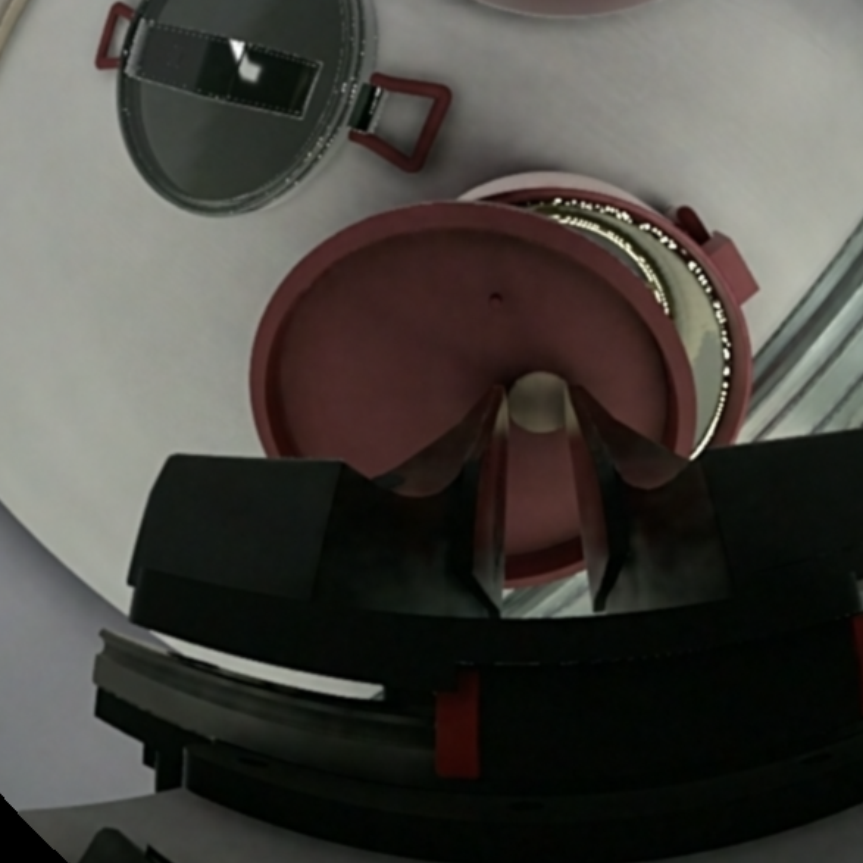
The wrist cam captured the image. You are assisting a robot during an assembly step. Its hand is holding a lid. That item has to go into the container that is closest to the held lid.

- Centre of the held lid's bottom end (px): (467, 419)
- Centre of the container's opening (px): (548, 407)
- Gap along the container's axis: 4 mm
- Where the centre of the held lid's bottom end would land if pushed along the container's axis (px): (468, 413)
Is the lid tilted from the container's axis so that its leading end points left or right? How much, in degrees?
Left, 1°
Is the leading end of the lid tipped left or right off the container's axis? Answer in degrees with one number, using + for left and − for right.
1
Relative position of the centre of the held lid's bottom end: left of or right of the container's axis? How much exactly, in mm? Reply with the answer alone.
Left, 26 mm
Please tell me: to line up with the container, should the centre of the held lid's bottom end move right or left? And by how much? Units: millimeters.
Right, 26 mm
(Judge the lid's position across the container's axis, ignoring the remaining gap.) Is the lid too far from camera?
Yes
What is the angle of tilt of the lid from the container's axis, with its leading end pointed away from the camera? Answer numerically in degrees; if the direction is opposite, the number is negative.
0
